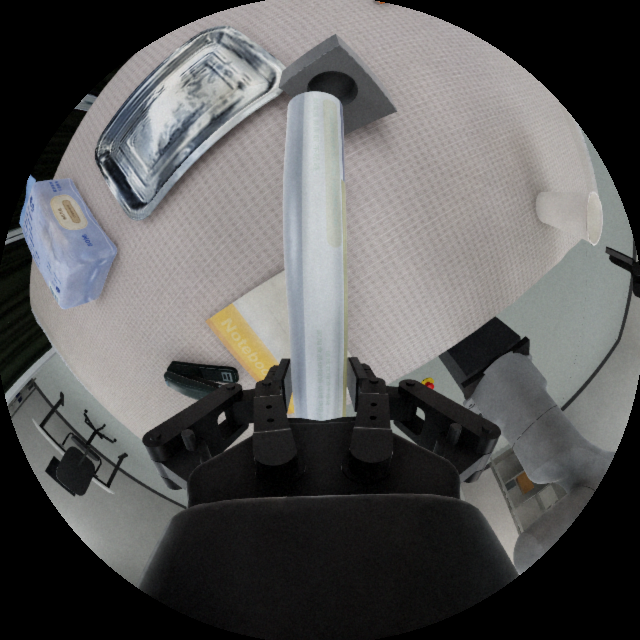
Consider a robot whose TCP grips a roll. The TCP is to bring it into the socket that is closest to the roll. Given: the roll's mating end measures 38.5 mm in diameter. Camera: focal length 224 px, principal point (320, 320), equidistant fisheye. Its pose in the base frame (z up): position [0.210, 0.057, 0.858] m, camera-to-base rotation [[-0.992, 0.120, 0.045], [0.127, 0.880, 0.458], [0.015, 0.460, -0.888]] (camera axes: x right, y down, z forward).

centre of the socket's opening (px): (332, 90)
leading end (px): (314, 106)
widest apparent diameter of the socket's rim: 51 px
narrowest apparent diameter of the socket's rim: 37 px
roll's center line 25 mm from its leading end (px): (315, 130)
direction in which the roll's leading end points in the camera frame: [-0.02, -0.98, -0.19]
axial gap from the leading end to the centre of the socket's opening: 28.0 mm
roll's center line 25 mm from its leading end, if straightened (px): (315, 125)
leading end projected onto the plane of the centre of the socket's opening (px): (314, 90)

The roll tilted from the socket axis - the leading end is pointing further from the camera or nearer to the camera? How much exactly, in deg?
13.7° nearer

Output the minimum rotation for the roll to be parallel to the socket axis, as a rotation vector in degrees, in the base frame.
[14, -2, 0]

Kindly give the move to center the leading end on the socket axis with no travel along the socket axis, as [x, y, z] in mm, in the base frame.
[-13.9, 1.4, 0.3]

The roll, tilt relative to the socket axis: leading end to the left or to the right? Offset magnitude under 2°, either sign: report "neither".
neither
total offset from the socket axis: 14.0 mm
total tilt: 13.7°
